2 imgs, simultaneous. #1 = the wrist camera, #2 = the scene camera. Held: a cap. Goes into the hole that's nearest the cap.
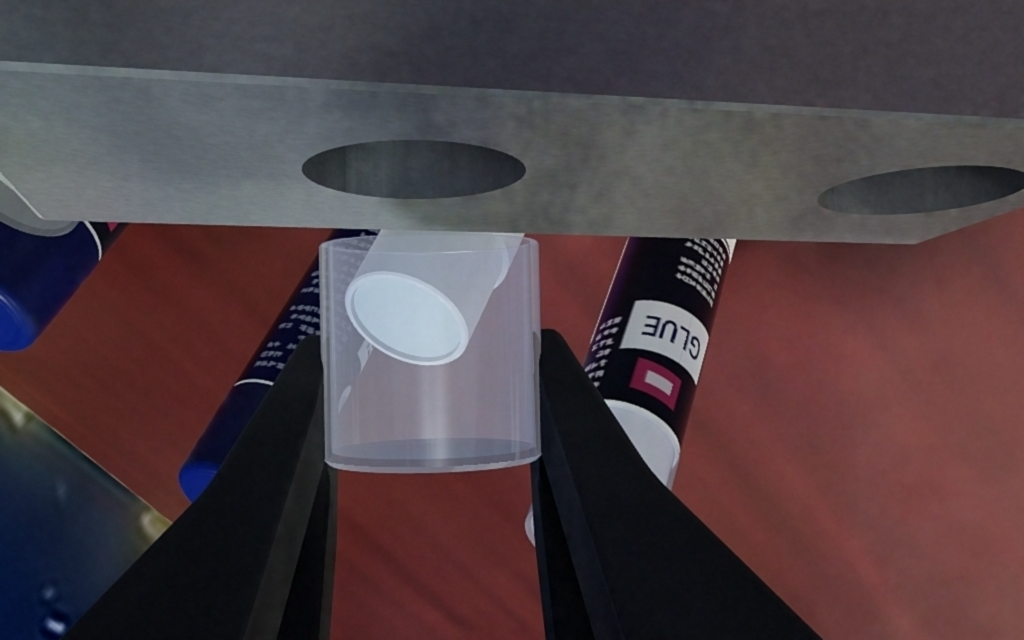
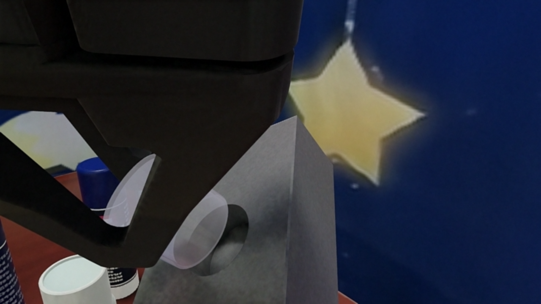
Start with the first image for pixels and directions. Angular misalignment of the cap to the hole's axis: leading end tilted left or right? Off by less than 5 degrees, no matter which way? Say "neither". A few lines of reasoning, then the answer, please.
Leading end at (429, 243)
20 mm back along its center line: (433, 418)
If it were straight, that would be at (431, 418)
The difference has a component of 2.3 px right
At about 8.82 px/mm, that's 2.3 / 8.82 = 0.3 mm
Its back end leans asin(0.3 / 20) = 1° that way, so its leading end points left
Answer: neither
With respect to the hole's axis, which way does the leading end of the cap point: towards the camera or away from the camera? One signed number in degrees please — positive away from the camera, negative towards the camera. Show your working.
If it were straight, the cap would be seen about 79° from end-on
It's seen about 85° from end-on
Its back end leans 85 - 79 = 6° away from the camera, so its leading end points towards the camera
Answer: -6
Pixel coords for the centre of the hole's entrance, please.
(414, 172)
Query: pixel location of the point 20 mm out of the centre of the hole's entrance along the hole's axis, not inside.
(415, 344)
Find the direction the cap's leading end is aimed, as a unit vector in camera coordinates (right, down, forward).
[-0.02, -1.00, 0.01]
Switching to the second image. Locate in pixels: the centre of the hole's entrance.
(216, 237)
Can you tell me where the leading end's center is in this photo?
(198, 229)
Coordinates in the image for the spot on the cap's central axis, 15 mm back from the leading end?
(160, 206)
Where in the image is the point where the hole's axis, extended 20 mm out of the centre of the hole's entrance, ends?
(174, 205)
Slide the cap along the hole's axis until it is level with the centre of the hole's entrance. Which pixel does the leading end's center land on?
(215, 242)
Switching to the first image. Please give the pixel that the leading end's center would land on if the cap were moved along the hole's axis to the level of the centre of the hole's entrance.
(429, 172)
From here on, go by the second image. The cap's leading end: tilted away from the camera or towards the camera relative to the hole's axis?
towards
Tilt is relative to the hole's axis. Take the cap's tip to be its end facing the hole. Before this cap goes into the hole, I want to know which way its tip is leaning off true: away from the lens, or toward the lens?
Toward the lens
